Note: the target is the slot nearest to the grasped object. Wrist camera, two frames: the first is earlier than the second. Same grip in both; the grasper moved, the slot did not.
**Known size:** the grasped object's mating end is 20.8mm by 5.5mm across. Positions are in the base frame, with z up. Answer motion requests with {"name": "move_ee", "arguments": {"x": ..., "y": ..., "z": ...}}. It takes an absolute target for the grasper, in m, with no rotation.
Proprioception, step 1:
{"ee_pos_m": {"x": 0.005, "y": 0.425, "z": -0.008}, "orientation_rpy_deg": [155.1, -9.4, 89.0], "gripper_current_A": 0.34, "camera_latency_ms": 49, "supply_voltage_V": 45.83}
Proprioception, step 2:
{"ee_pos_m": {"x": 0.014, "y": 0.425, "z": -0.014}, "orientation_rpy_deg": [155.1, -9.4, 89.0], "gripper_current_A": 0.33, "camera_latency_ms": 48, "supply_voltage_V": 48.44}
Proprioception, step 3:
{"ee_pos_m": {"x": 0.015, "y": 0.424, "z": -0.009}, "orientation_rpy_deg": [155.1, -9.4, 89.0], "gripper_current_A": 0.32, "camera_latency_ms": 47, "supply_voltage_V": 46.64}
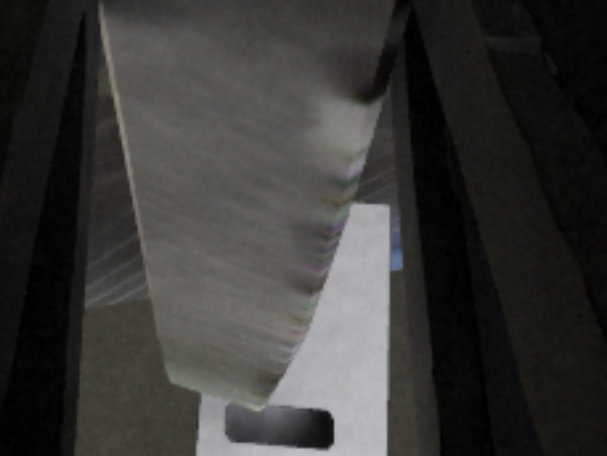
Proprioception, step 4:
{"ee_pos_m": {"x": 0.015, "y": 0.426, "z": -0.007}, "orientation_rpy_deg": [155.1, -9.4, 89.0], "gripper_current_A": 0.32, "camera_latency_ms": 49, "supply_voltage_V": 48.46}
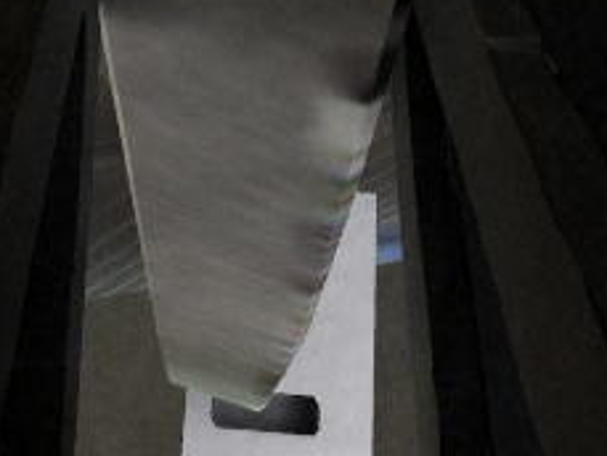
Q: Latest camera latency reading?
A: 49 ms
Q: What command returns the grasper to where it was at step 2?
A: {"name": "move_ee", "arguments": {"x": 0.014, "y": 0.425, "z": -0.014}}
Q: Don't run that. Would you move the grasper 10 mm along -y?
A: {"name": "move_ee", "arguments": {"x": 0.015, "y": 0.416, "z": -0.007}}
